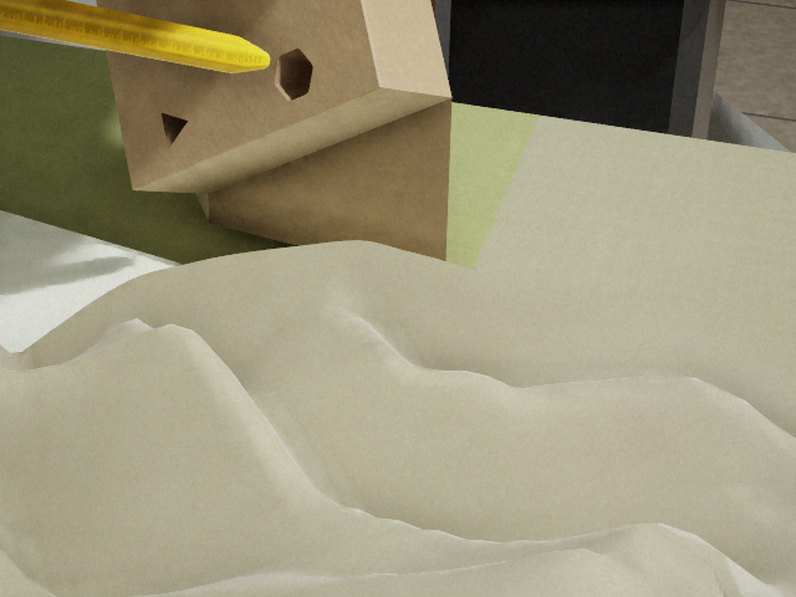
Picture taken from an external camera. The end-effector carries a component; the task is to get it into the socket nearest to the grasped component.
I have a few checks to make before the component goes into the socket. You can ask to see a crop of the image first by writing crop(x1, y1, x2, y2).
crop(160, 0, 380, 220)
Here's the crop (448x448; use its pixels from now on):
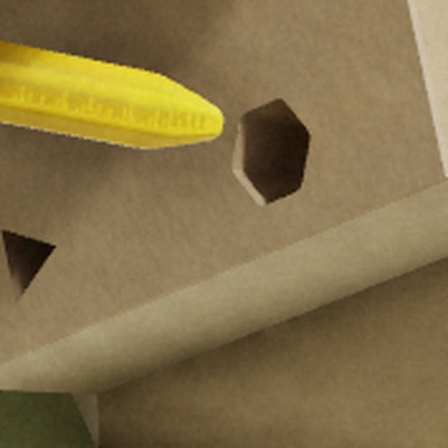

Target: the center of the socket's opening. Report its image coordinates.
(270, 152)

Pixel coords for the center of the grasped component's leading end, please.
(217, 124)

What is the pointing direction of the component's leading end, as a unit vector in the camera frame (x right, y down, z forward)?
[0.76, 0.06, 0.65]

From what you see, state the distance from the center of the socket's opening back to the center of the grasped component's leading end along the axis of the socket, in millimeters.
6.9 mm

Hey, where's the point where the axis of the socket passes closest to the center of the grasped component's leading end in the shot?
(228, 146)

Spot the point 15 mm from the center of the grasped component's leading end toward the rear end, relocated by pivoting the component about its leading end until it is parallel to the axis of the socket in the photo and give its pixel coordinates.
(119, 109)

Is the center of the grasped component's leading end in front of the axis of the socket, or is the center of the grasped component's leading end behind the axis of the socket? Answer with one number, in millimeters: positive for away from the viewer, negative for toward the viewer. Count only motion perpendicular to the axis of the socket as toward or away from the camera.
+1.9

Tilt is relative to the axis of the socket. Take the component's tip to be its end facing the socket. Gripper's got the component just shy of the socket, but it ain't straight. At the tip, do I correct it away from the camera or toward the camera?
Away

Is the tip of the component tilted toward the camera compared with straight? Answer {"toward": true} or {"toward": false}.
{"toward": true}

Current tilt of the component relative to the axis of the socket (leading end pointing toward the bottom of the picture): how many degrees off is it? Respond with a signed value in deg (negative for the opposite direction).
+2.1
